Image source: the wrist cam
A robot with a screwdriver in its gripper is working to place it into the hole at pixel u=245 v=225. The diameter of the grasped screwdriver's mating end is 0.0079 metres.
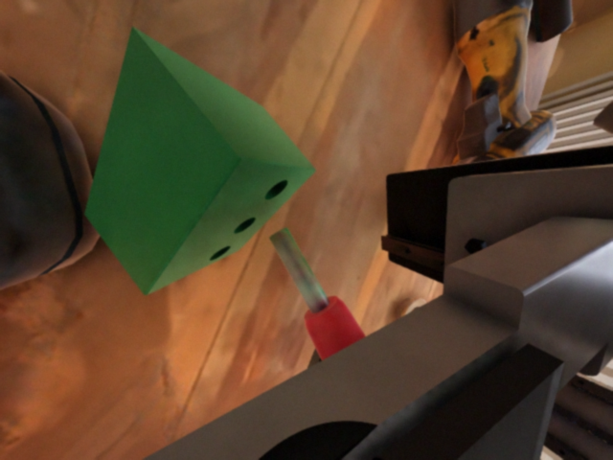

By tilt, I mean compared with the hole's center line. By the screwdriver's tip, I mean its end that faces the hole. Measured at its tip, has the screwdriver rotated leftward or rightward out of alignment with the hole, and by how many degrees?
Rightward, 9°
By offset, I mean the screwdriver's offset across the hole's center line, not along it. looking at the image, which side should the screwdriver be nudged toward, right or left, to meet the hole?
left
